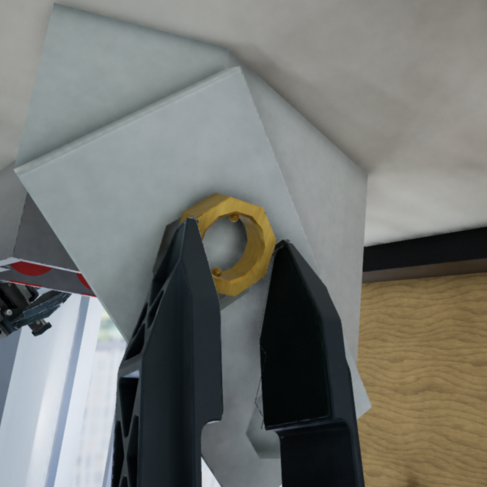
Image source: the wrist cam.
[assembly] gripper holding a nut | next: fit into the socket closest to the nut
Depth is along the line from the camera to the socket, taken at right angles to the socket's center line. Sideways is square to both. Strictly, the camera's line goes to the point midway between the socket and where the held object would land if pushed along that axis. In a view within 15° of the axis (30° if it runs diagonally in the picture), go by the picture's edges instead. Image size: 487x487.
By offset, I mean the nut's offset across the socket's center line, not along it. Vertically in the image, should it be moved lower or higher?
Lower

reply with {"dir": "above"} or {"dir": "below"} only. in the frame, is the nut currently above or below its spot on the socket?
{"dir": "above"}

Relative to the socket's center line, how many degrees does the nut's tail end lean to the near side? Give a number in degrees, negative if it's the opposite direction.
-1.8
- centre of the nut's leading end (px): x=217, y=241
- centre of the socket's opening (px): x=210, y=260
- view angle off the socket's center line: 27.1 degrees
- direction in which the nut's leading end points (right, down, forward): [-0.52, -0.22, 0.82]
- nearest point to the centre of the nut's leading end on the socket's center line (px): x=212, y=262
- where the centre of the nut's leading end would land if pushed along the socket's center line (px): x=215, y=240
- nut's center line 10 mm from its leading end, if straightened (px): x=232, y=248
